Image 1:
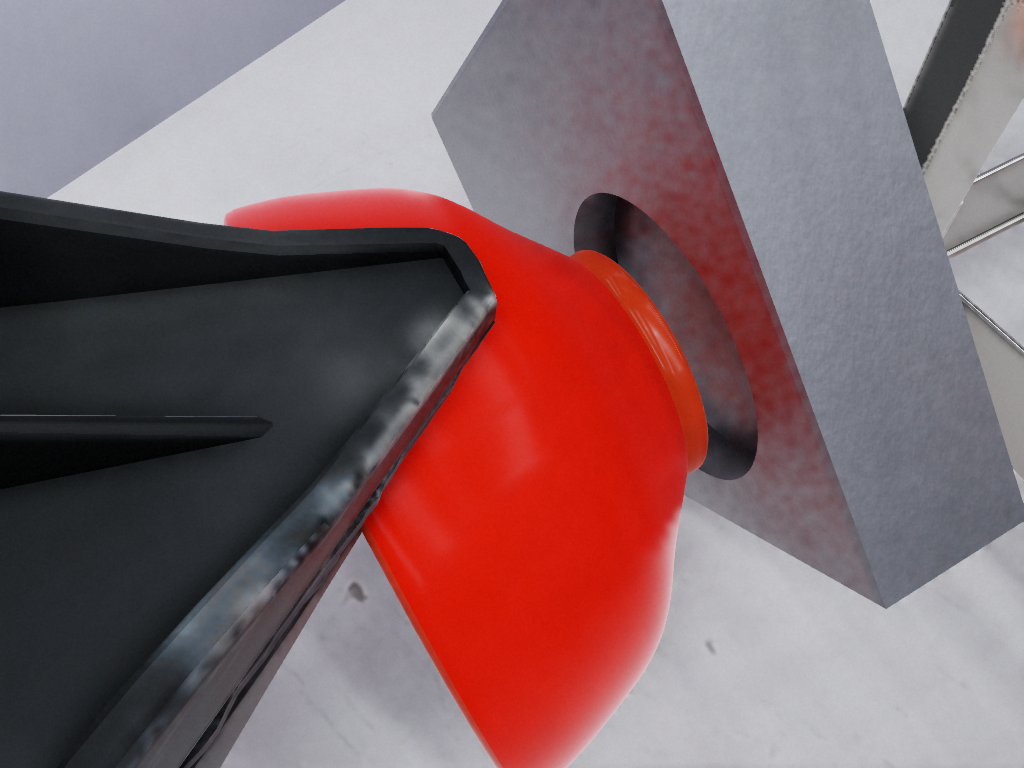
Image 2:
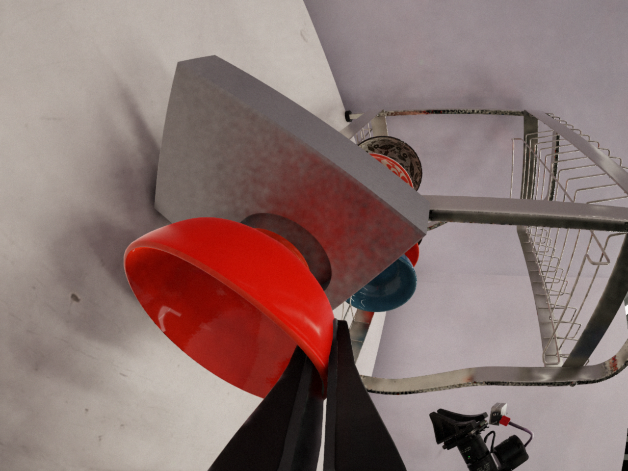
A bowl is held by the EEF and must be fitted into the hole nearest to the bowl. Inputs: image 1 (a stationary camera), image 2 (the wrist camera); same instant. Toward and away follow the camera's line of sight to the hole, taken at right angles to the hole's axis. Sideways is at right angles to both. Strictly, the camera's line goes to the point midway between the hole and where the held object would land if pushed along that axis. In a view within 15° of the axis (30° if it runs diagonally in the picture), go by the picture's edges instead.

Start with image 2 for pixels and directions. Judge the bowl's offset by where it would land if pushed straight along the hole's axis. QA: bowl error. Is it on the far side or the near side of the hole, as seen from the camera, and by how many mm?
Far side, 2.7 mm
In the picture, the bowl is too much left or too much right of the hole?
Too much left
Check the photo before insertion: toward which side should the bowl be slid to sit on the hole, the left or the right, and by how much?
The right, 2.9 mm
